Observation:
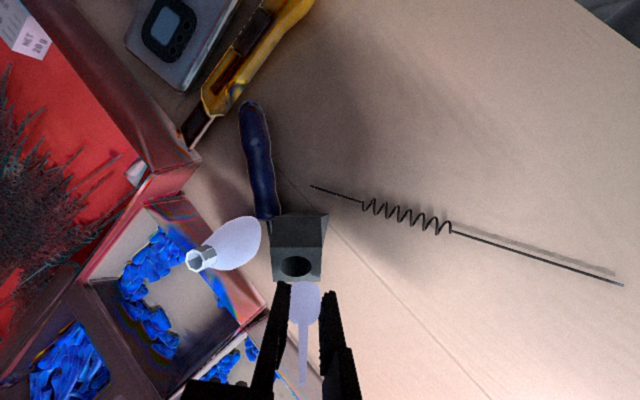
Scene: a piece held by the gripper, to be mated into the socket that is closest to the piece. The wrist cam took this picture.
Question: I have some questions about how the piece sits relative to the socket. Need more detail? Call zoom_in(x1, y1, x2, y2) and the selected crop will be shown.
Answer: zoom_in(200, 190, 410, 400)
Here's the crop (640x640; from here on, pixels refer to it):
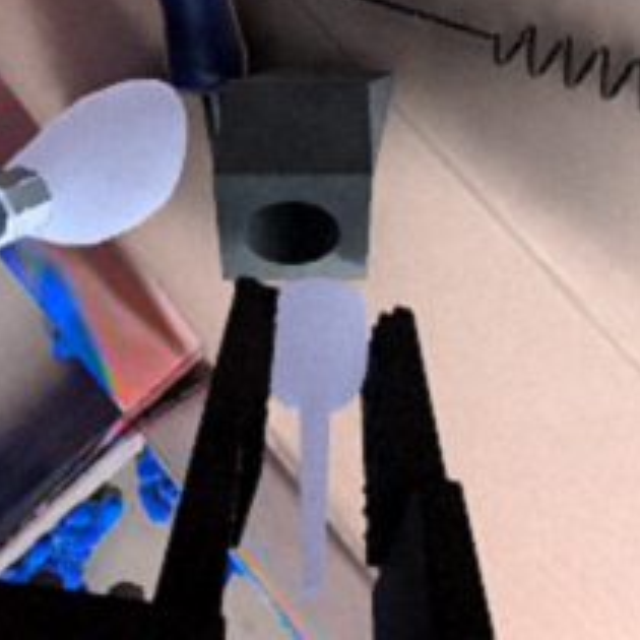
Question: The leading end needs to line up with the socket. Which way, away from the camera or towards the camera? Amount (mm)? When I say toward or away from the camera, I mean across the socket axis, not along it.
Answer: 2.1 mm away
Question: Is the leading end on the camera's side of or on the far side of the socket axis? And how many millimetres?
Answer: 2.1 mm to the camera's side
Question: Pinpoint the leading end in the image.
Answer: [316, 309]
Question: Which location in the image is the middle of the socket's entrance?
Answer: [292, 234]
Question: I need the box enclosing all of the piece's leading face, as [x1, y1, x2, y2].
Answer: [264, 276, 367, 341]
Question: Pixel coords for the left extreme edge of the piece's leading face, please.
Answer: [264, 309]
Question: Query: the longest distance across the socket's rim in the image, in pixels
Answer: 97
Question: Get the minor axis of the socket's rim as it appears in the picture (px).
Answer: 64
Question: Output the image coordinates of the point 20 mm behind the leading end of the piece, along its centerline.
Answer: [314, 416]
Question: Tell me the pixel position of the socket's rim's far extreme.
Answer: [291, 265]
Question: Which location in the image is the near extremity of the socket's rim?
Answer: [292, 201]
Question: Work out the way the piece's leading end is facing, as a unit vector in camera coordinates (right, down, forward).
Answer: [-0.03, -0.58, 0.82]
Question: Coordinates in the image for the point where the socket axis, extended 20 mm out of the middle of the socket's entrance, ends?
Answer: [288, 323]
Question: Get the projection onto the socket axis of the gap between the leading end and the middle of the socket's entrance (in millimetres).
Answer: 18.7
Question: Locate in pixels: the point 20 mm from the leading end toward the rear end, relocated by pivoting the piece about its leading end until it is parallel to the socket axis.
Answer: [314, 418]
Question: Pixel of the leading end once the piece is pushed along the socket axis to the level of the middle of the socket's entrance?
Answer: [317, 227]
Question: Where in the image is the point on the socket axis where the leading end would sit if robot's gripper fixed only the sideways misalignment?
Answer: [288, 316]
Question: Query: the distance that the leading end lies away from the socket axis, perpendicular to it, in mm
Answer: 5.4
